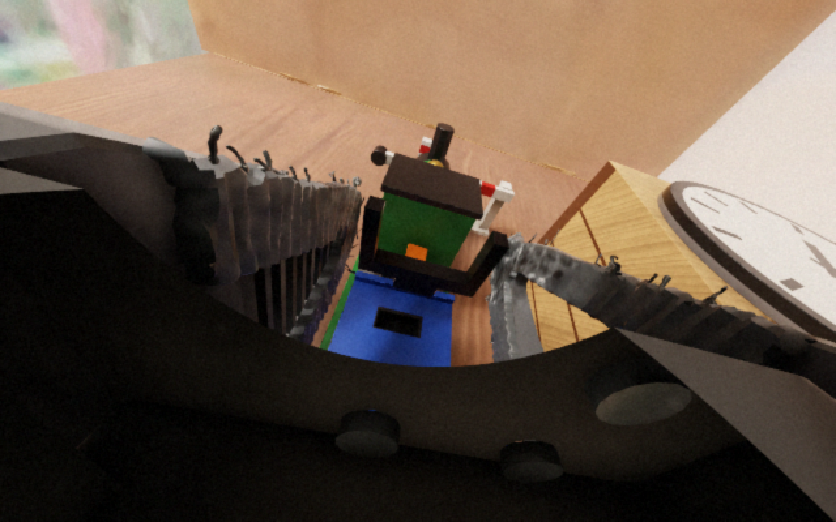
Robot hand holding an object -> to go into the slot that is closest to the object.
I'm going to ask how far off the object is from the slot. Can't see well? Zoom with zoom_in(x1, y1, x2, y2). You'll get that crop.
zoom_in(320, 190, 490, 360)
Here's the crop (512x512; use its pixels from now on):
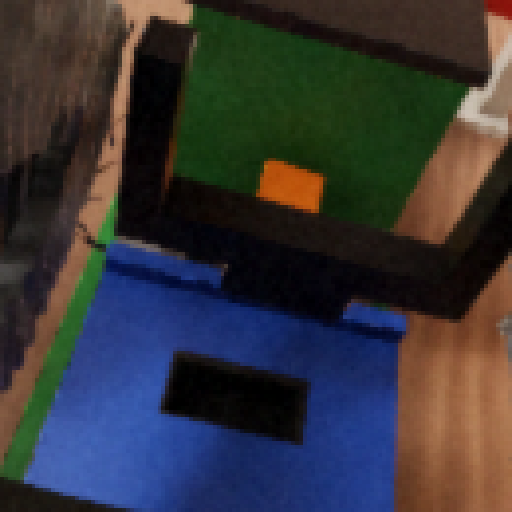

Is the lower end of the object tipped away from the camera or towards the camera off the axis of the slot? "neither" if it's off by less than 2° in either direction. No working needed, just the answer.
neither

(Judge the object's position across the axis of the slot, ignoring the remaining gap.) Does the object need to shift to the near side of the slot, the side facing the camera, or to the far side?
near
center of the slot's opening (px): [237, 396]
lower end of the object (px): [280, 294]
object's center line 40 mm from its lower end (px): [353, 111]
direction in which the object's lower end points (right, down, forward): [-0.24, 0.64, 0.72]
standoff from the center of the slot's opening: 14.6 mm
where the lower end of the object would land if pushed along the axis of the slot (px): [260, 340]
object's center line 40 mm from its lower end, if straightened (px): [356, 113]
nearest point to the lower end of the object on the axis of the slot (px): [256, 351]
